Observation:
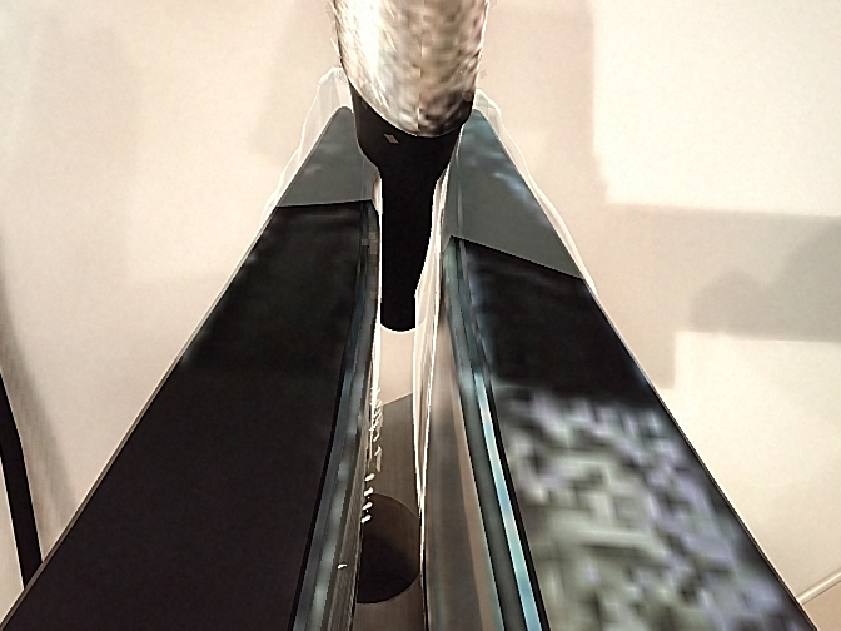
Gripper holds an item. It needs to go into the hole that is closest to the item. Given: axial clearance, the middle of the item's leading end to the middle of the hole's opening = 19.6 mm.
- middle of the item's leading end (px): [400, 309]
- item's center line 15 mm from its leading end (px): [402, 189]
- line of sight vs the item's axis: 32°
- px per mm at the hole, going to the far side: 10.5
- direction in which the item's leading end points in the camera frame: [0.03, 0.64, 0.77]
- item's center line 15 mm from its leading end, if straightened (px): [386, 150]
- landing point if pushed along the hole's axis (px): [414, 466]

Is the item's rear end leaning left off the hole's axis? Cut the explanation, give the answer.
no

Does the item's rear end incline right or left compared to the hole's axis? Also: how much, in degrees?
2° right

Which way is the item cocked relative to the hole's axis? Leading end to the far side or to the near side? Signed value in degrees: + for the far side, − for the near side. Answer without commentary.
17

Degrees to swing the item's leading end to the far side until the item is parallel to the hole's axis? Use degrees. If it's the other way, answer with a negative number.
-17

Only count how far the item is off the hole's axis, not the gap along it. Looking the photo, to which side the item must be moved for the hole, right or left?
Left

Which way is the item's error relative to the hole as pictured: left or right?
Right

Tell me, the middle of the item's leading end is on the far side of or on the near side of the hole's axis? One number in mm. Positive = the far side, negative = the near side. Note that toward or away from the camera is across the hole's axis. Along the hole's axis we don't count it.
7

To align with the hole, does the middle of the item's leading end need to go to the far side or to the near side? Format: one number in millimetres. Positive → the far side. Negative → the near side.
-7
